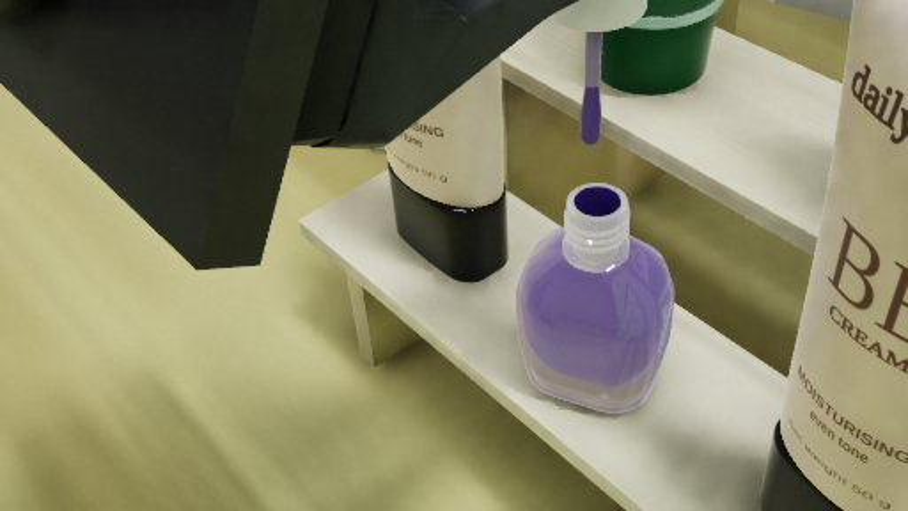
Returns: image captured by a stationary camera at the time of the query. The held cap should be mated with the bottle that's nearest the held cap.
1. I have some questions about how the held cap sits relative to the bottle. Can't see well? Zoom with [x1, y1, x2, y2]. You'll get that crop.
[480, 20, 770, 310]
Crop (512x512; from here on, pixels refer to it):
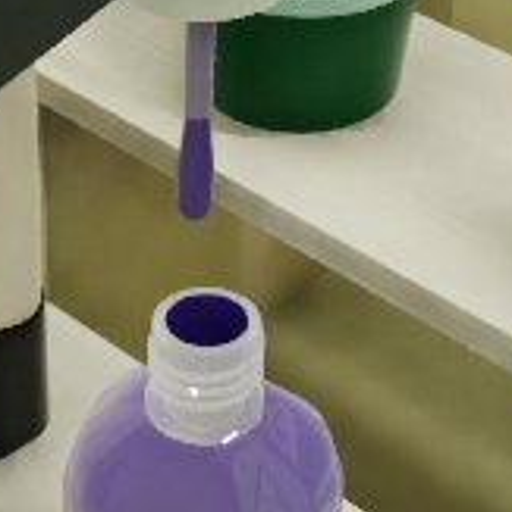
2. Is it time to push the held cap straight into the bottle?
Yes. It's lined up and straight, so guide it straight in.
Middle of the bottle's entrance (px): (206, 319)
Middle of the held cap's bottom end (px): (193, 213)
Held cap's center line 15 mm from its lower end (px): (198, 91)
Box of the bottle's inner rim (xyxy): [166, 293, 247, 345]
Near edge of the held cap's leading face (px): (193, 224)
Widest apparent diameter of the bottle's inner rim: 81 px
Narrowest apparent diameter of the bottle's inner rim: 52 px
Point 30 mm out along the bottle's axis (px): (213, 90)
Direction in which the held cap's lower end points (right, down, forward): [0.06, 0.74, 0.67]
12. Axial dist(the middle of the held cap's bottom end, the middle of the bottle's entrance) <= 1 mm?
No
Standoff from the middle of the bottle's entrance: 15.2 mm
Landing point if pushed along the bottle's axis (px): (191, 322)
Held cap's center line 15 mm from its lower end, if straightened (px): (196, 92)
